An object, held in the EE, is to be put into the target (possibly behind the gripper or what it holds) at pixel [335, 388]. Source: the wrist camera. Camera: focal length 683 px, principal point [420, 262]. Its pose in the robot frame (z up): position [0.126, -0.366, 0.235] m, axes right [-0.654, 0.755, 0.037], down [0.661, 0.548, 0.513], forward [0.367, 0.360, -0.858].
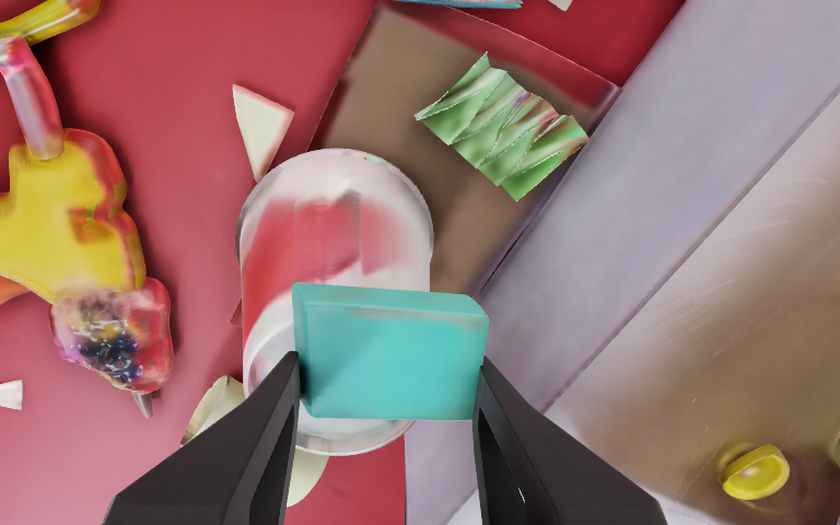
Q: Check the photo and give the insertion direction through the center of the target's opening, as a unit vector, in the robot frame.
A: [0.00, 0.00, -1.00]

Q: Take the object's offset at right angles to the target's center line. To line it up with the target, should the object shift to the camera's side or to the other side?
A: the other side

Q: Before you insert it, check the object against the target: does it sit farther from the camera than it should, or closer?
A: Closer

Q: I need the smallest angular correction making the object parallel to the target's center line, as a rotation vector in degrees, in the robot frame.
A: [2, -2, 0]

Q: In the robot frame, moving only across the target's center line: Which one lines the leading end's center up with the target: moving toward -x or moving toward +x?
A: +x

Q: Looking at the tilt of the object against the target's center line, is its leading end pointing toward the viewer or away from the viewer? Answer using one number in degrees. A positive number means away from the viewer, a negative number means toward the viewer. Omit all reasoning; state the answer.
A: -3

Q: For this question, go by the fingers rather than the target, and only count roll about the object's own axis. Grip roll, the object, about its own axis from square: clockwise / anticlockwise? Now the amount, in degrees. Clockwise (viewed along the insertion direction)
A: 0°

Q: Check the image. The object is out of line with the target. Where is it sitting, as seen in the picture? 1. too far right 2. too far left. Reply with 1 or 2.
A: 1

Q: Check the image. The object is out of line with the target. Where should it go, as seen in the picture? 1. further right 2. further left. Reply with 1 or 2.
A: 2
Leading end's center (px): [382, 344]
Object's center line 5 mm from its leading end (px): [382, 357]
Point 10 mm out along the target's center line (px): [333, 412]
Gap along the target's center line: 4 mm
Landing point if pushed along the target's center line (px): [382, 336]
